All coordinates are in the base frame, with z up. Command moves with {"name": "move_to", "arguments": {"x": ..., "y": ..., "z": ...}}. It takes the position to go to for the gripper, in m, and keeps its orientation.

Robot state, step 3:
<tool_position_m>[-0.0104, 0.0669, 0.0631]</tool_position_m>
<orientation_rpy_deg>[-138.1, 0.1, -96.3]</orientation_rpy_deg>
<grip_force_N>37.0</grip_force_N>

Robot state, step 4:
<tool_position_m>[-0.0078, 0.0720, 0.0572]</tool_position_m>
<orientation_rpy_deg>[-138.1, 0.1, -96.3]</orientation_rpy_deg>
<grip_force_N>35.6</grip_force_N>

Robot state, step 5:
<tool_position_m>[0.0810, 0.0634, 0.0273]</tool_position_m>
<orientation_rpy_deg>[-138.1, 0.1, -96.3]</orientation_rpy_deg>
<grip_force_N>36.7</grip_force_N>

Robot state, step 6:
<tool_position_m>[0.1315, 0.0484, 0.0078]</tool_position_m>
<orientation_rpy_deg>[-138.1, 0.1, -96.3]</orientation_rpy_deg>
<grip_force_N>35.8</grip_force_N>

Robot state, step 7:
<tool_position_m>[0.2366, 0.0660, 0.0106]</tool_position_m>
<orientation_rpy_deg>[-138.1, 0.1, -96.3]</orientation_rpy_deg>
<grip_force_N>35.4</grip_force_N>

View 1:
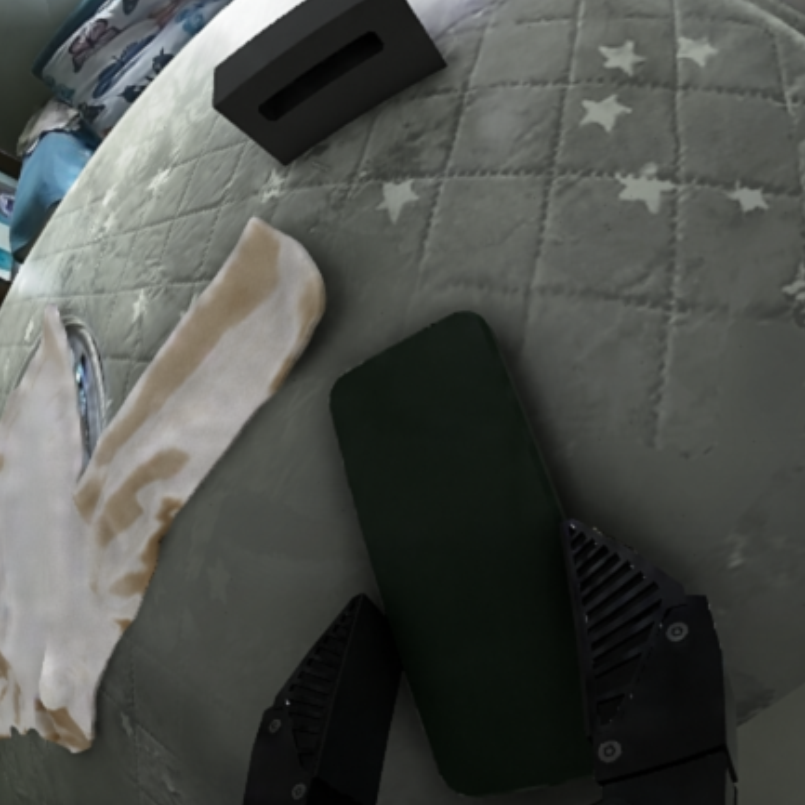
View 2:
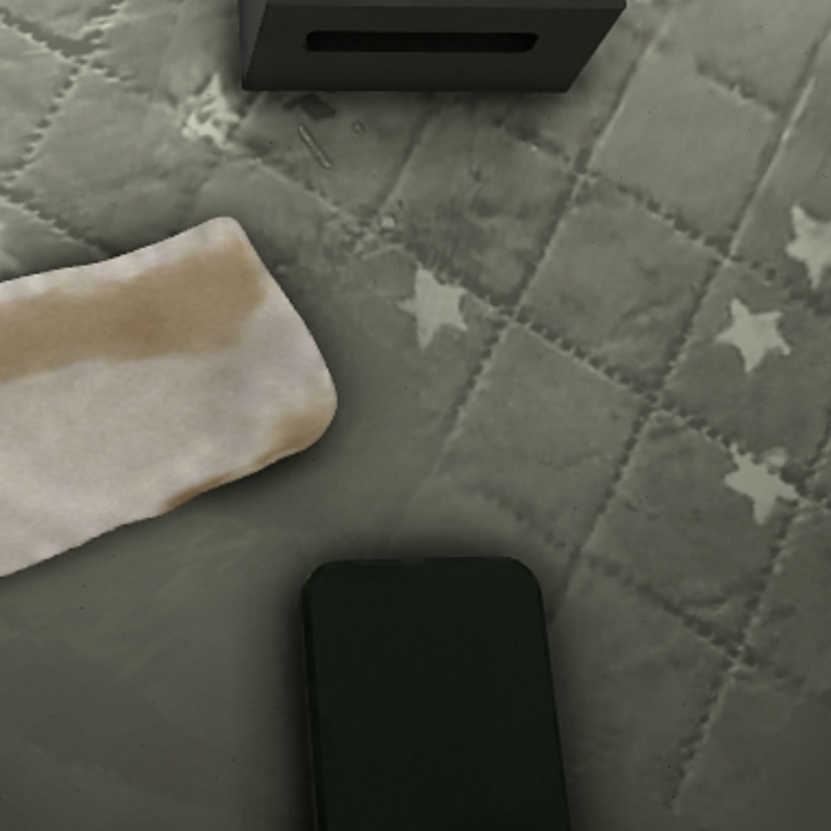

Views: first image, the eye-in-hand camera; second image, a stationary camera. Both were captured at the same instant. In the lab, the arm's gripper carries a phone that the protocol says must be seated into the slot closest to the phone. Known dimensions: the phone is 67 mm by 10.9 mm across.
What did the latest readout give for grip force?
35.4 N

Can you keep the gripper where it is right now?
{"name": "move_to", "arguments": {"x": 0.2366, "y": 0.0660, "z": 0.0106}}

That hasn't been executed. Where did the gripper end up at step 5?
[0.0810, 0.0634, 0.0273]
